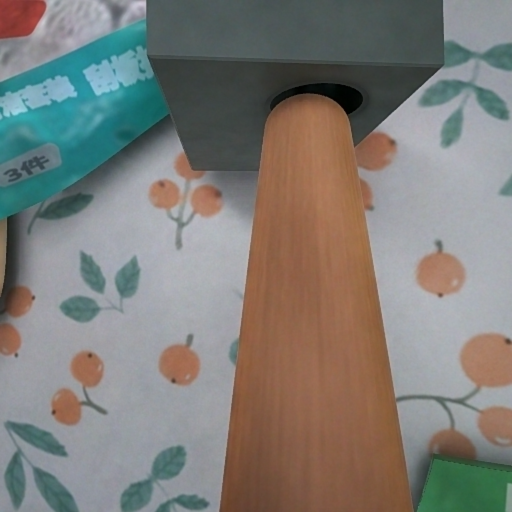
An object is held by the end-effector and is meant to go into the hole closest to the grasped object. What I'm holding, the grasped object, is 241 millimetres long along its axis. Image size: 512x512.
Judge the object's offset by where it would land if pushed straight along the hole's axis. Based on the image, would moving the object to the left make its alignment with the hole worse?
Yes
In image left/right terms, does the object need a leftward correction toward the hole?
No
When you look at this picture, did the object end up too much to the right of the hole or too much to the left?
left
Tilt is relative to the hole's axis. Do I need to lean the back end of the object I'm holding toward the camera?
No.
